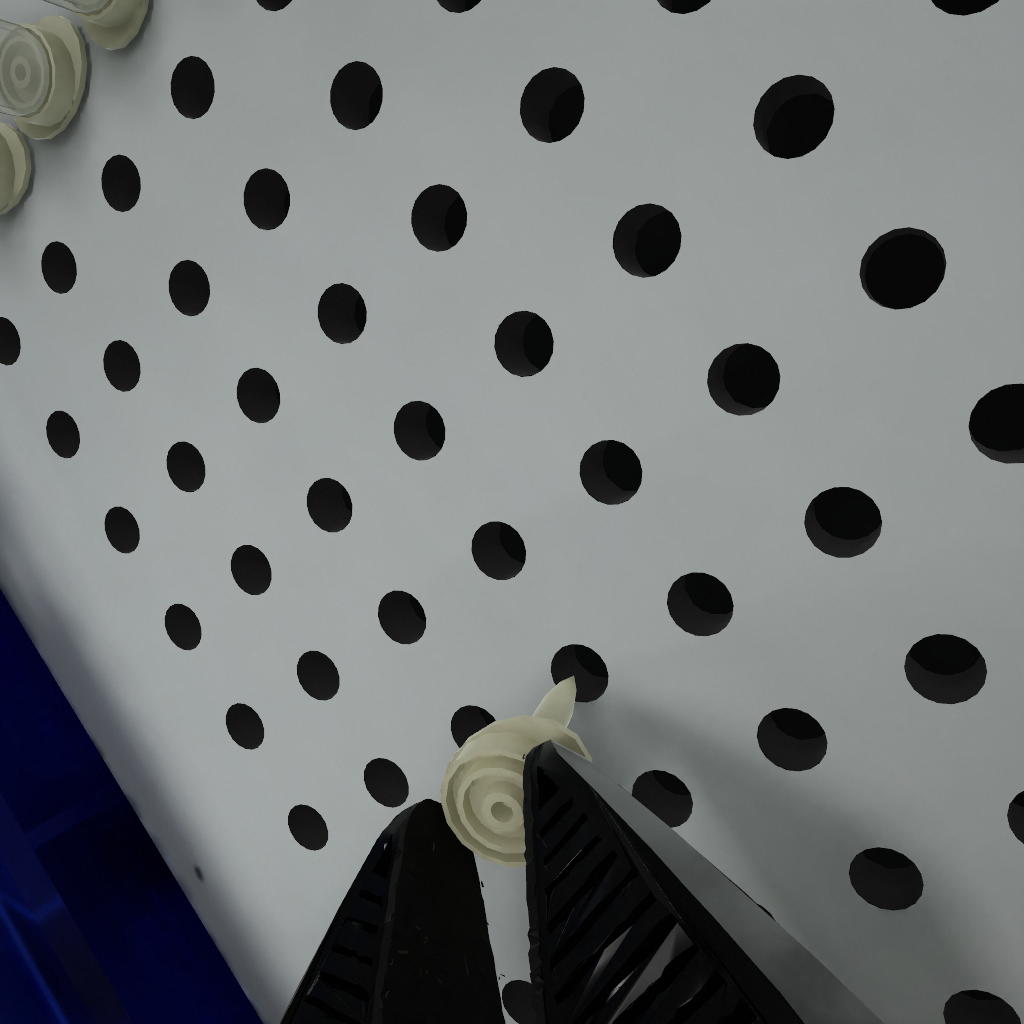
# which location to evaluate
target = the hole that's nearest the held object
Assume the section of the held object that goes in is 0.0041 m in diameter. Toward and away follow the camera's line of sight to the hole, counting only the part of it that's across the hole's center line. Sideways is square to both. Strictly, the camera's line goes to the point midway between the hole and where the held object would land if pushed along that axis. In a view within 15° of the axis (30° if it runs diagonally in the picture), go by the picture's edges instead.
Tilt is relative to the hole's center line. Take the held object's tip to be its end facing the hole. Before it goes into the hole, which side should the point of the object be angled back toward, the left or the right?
It should be angled back toward the right.

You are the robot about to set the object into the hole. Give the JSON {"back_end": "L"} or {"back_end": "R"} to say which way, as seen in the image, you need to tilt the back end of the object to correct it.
{"back_end": "L"}
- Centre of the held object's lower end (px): (574, 675)
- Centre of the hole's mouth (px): (579, 673)
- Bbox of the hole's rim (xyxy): [550, 644, 608, 702]
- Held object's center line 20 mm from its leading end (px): (541, 736)
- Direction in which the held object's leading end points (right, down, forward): [0.30, -0.27, 0.92]
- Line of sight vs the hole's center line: 31°
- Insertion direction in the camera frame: [0.42, -0.20, 0.88]
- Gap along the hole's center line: 0.14 cm
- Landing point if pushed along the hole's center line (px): (577, 672)
